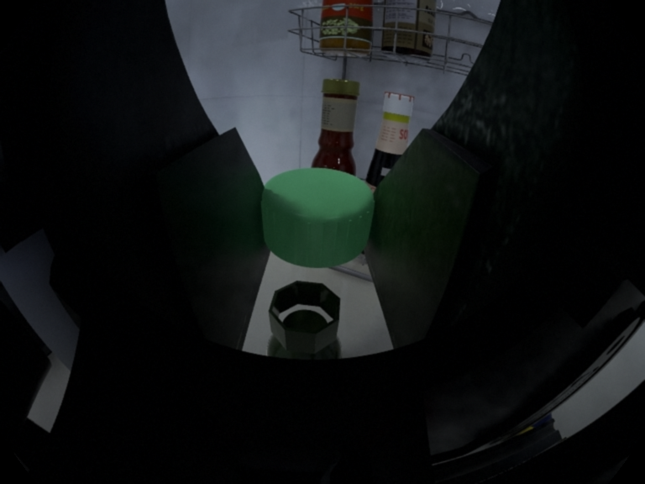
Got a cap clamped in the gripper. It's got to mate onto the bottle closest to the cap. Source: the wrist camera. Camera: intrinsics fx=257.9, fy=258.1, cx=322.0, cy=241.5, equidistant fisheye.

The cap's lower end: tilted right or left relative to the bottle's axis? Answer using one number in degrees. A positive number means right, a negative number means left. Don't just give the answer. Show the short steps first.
Lower end at (315, 233)
10 mm back along its center line: (316, 208)
If it were straight, that would be at (317, 207)
The difference has a component of 0.1 px left
At about 3.02 px/mm, that's 0.1 / 3.02 = 0.0 mm
Its top leans asin(0.0 / 10) = 0° that way
Answer: 0
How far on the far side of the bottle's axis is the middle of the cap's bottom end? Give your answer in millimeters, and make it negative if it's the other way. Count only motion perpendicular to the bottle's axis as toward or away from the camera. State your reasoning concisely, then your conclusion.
Lower end at (315, 233), bottle at (305, 304)
Gap along the axis ≈ 33.3 mm
Pushed straight on, it lands at (312, 299)
Its miss has a component of 5.9 px away from the camera
Scale that way ≈ 1.7 px/mm
Offset = 5.9 / 1.7 = 3.5 mm
Answer: 3.5
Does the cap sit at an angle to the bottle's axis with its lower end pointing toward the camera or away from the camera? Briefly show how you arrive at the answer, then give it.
If it were straight, the cap would be seen about 58° from end-on
It's seen about 54° from end-on
Its top leans 58 - 54 = 4° toward the camera, so its lower end points away from the camera
Answer: away
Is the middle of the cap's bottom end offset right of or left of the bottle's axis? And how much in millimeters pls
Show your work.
Lower end at (315, 233), bottle at (305, 304)
Gap along the axis ≈ 33.3 mm
Pushed straight on, it lands at (312, 299)
Its miss has a component of 6.5 px right
Scale that way ≈ 2.35 px/mm
Offset = 6.5 / 2.35 = 2.8 mm
Answer: 2.8 mm right
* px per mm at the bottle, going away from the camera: 1.7
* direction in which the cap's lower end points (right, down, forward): [-0.06, 0.79, 0.61]
